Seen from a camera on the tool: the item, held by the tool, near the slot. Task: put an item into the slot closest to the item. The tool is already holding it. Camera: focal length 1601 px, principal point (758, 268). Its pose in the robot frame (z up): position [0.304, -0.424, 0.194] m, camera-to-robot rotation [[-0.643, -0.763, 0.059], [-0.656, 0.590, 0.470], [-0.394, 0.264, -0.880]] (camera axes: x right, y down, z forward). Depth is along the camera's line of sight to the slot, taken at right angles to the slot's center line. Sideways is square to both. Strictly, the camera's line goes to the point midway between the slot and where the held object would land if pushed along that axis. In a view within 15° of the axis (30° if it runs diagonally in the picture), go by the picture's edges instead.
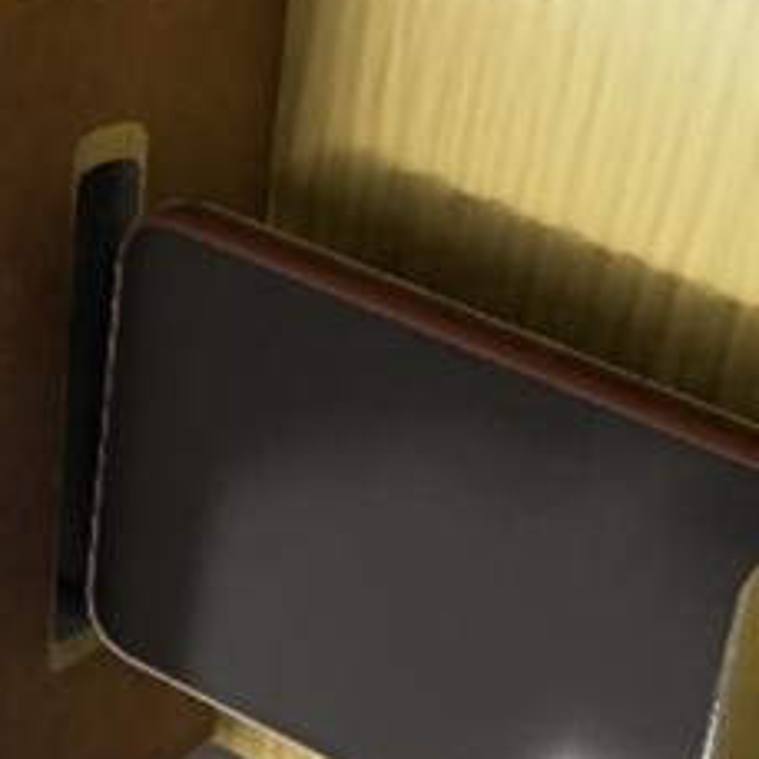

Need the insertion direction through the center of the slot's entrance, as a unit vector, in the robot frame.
[0.84, 0.54, 0.00]
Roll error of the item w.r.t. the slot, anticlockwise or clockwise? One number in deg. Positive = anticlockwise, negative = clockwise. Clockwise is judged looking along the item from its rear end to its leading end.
-0.5
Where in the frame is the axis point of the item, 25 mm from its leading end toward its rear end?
(257, 483)
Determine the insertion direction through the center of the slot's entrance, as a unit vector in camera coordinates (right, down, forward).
[-0.90, -0.32, 0.30]
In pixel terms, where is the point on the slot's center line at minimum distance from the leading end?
(106, 415)
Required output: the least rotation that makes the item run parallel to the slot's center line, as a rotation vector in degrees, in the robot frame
[-1, 1, 1]
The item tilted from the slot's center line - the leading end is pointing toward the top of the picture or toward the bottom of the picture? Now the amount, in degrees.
0.2° up
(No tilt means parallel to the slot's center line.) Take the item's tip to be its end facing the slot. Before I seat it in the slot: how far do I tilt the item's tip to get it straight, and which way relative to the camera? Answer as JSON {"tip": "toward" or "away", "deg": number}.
{"tip": "away", "deg": 2.0}
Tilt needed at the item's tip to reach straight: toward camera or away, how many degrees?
Away, 2.0°
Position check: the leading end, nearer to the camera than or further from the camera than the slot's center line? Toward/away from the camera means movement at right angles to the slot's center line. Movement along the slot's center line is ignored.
further
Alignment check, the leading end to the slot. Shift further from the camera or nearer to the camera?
nearer
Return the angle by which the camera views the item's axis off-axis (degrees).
56.2
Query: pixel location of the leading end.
(117, 419)
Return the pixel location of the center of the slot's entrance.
(96, 410)
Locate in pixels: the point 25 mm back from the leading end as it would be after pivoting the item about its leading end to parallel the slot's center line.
(255, 481)
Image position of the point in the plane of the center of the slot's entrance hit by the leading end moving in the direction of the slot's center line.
(106, 414)
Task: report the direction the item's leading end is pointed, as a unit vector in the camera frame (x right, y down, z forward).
[-0.90, -0.34, 0.27]
